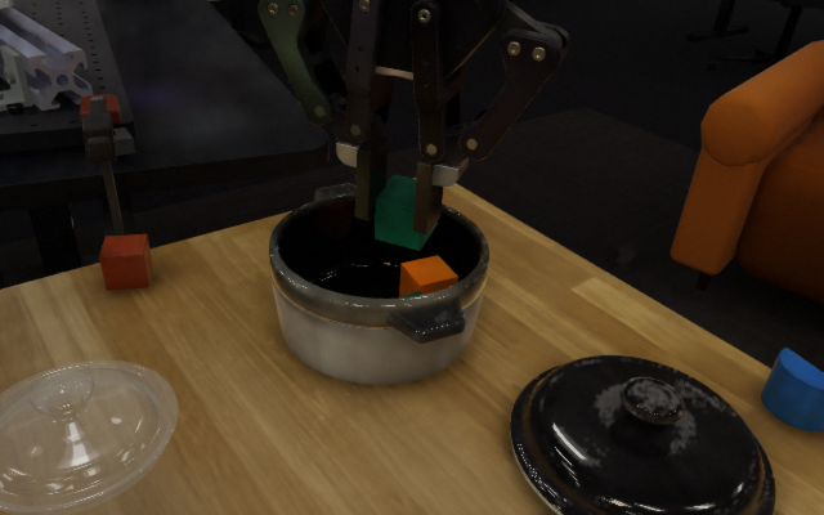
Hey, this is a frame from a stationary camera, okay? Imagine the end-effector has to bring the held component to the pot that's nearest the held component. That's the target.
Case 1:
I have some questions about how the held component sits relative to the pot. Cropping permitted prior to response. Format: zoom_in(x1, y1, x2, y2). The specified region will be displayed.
zoom_in(210, 50, 640, 480)
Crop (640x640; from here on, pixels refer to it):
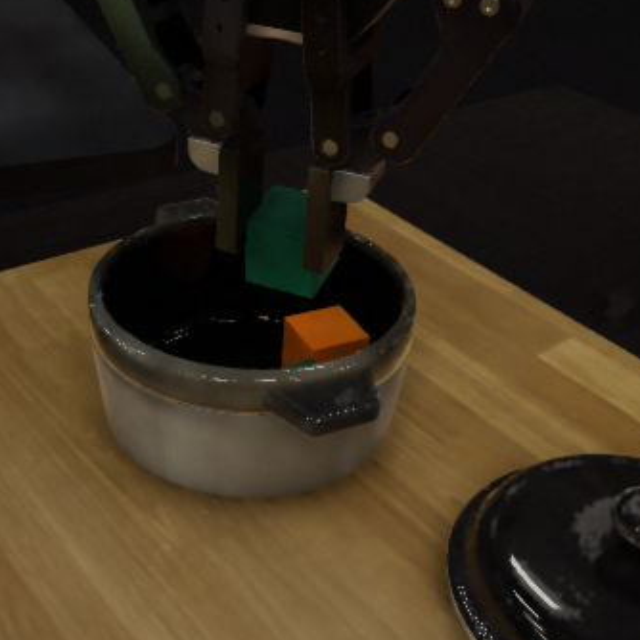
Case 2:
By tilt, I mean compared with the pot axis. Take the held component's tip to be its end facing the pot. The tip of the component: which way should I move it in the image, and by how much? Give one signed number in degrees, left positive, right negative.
3°
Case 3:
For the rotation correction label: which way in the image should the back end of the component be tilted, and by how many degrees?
Right, 3°
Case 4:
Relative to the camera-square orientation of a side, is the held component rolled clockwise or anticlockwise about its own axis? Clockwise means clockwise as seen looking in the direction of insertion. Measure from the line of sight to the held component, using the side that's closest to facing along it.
clockwise
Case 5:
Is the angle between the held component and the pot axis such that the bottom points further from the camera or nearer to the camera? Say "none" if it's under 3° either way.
further
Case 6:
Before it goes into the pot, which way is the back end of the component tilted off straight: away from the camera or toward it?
The back end is tilted 8° toward the camera.
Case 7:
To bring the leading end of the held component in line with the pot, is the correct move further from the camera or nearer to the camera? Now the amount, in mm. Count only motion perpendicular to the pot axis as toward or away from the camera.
20.2 mm further
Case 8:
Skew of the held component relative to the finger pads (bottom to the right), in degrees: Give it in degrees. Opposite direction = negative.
0
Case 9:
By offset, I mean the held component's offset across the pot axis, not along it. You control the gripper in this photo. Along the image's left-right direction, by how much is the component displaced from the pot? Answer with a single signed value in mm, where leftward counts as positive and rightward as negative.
-13.9 mm
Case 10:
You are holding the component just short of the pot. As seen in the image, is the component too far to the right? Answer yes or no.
Yes
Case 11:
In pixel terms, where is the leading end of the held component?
(292, 270)
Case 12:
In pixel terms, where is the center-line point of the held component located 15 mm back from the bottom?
(293, 235)
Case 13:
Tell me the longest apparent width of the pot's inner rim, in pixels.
304
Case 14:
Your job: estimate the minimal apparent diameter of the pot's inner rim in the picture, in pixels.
153
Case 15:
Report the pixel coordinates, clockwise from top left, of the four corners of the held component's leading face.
(274, 242), (339, 259), (313, 299), (245, 282)
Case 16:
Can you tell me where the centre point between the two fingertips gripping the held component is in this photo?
(281, 245)
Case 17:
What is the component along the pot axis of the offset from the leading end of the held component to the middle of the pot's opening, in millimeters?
17.3
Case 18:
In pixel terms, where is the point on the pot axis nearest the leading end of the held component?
(255, 241)
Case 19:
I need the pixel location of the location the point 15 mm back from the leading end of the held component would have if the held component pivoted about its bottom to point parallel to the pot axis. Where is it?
(295, 232)
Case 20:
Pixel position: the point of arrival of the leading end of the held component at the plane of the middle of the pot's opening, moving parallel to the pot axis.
(290, 311)
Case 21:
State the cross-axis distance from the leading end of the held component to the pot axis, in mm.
24.6
